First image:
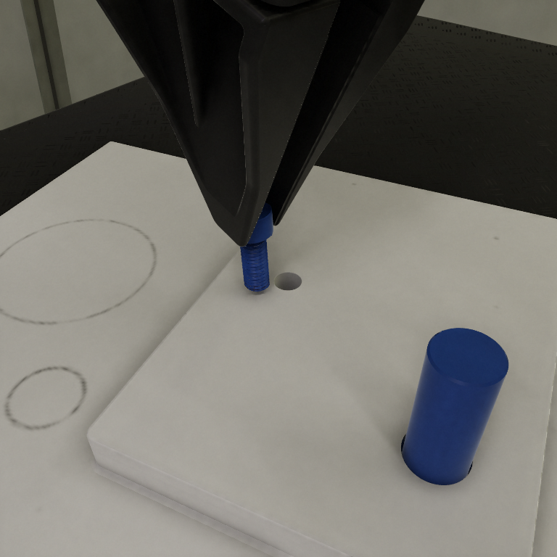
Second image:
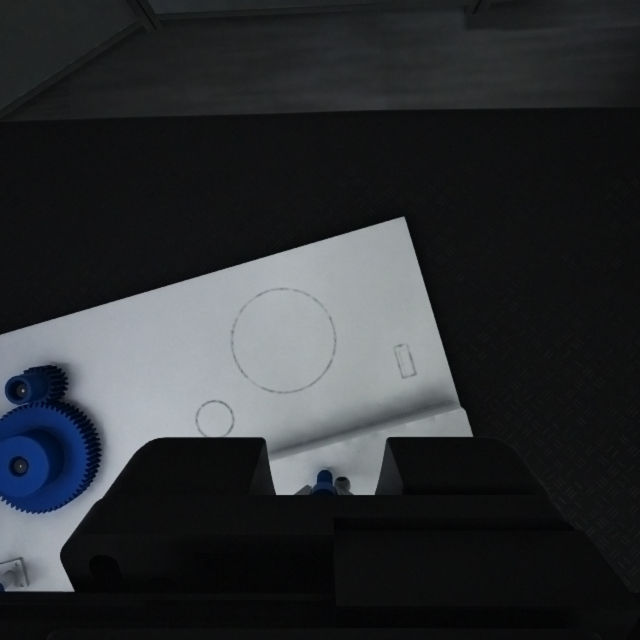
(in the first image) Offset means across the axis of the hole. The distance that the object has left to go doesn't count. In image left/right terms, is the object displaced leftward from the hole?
Yes
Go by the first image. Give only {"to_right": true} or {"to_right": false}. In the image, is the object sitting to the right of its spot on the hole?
{"to_right": false}
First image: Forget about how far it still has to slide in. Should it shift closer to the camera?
No
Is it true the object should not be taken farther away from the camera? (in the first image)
No
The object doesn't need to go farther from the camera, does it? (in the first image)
Yes, it does.
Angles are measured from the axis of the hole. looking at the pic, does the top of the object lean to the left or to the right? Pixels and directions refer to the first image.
left
